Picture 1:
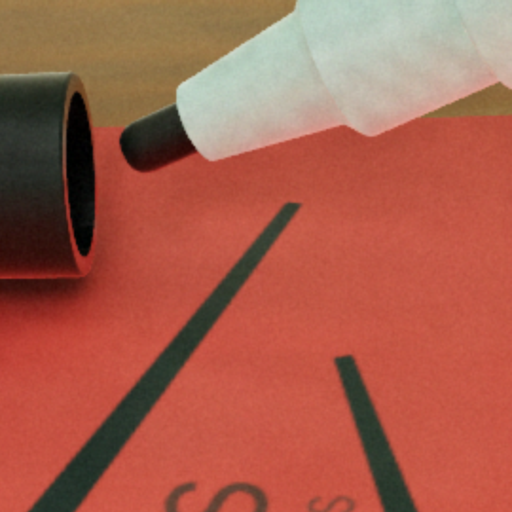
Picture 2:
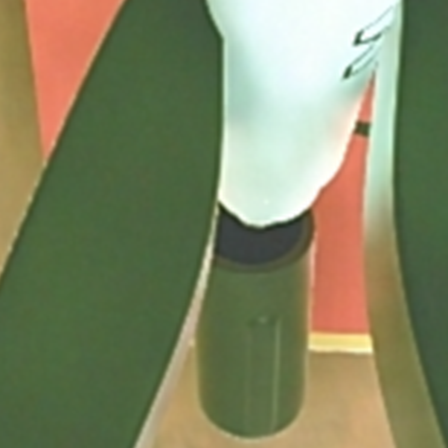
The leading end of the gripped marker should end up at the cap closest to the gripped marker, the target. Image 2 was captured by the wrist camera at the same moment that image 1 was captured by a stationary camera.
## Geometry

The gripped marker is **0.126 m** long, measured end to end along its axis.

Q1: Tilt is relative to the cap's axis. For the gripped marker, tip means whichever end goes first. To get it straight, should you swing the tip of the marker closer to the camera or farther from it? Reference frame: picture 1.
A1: closer

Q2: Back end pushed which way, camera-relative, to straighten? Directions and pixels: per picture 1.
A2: Away from the camera.

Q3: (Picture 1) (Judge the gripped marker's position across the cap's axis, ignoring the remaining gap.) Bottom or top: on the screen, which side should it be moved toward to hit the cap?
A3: bottom

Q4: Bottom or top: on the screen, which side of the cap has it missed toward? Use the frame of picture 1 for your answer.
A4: top

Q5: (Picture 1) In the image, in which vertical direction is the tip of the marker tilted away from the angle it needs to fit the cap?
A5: Down

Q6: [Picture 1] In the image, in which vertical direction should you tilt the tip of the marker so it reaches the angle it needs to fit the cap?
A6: Up

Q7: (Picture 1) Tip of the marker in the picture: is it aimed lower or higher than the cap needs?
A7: lower

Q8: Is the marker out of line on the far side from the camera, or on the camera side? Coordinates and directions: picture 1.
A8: On the camera side, 1 mm.

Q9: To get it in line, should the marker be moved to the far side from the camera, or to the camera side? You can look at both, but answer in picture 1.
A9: To the far side from the camera, 1 mm.
